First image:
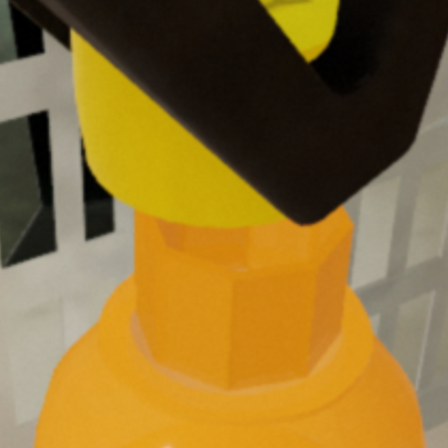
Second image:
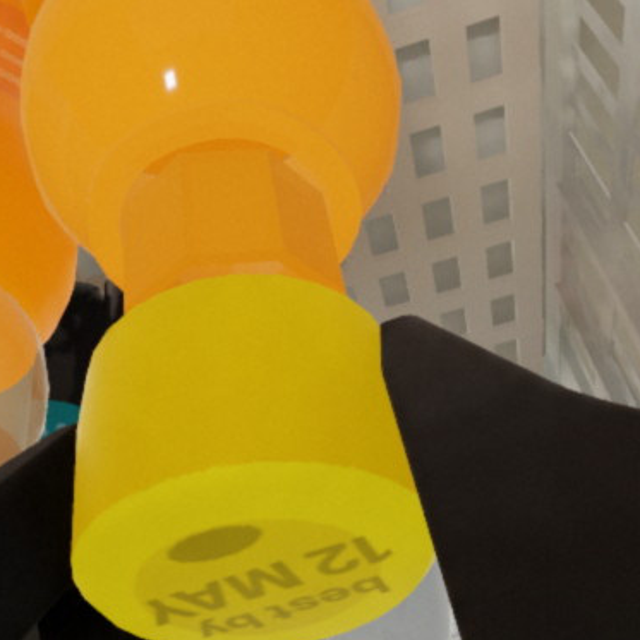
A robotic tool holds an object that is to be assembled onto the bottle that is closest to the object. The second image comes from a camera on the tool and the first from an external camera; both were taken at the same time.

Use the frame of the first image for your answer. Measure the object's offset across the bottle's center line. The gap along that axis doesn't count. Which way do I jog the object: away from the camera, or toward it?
away
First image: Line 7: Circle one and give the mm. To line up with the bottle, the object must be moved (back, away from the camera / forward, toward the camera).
Back, away from the camera, 1.0 mm
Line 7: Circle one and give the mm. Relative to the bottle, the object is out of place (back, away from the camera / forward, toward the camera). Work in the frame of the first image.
Forward, toward the camera, 1.0 mm
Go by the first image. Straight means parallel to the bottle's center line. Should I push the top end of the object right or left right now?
Right
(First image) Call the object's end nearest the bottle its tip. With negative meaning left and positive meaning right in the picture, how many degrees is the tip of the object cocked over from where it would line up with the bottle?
3°
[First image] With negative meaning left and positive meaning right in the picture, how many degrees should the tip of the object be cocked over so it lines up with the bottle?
-3°
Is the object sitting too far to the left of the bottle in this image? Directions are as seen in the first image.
Yes
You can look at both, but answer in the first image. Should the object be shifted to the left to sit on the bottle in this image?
No
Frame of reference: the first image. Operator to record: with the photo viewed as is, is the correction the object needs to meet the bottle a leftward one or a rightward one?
Rightward
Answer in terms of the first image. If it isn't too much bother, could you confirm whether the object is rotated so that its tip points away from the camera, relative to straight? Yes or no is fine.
Yes
